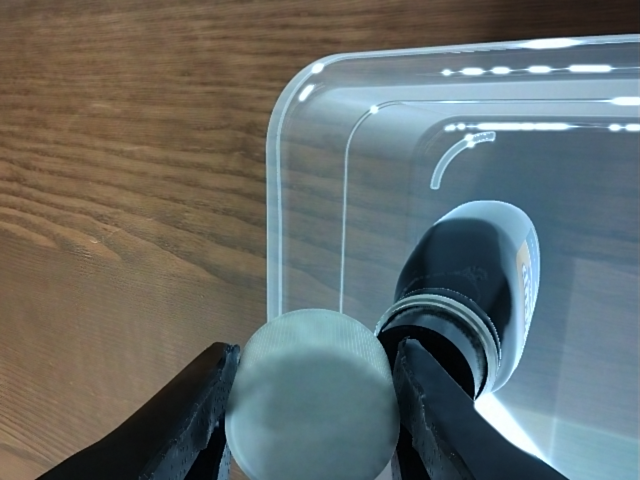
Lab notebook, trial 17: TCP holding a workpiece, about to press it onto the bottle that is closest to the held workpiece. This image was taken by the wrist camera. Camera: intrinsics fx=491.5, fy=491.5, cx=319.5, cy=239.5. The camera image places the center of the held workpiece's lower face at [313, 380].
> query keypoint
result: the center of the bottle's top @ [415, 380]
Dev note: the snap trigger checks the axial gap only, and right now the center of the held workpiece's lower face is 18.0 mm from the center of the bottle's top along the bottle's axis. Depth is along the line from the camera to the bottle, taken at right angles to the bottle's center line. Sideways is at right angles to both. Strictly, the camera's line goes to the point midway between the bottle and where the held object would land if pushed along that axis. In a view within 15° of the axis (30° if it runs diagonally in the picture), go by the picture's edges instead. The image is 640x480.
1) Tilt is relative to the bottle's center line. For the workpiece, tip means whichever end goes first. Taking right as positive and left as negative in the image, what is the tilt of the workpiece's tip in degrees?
-23°
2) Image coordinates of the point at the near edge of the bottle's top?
[450, 342]
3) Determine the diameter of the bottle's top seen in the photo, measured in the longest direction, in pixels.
122
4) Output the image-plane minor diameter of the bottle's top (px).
97
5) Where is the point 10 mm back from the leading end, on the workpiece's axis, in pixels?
[313, 410]
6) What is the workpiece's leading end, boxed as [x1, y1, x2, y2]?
[236, 308, 390, 447]
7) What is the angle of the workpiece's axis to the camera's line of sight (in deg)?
29
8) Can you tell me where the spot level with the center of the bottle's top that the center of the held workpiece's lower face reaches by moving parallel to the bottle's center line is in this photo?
[352, 344]
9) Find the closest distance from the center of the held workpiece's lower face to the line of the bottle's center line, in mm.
15.6
